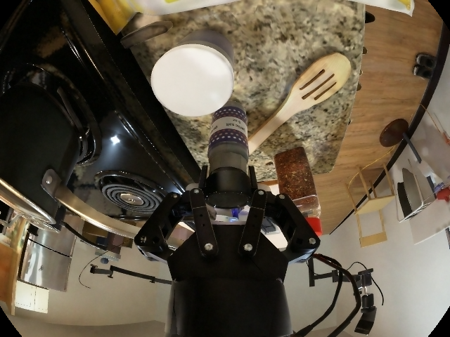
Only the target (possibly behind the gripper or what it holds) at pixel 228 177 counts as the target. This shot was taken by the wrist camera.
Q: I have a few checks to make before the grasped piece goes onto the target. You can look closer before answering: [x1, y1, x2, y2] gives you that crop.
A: [180, 130, 280, 230]
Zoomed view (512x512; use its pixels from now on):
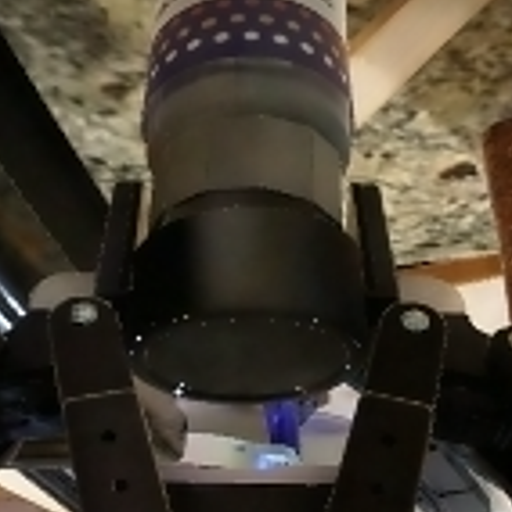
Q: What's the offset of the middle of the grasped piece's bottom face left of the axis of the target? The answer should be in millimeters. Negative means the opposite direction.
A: -1
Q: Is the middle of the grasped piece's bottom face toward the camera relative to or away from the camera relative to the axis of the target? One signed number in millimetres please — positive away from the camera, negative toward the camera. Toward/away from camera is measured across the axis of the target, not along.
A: -2
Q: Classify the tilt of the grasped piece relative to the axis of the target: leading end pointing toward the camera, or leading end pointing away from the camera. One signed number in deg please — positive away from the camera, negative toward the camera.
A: -1.6
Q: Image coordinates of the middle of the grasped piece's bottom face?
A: (249, 265)
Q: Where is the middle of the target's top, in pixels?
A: (247, 244)
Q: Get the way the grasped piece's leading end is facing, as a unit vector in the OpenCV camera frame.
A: [0.03, -0.83, 0.56]
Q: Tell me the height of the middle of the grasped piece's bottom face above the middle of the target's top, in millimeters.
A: 6
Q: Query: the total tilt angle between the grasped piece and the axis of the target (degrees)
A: 1.6
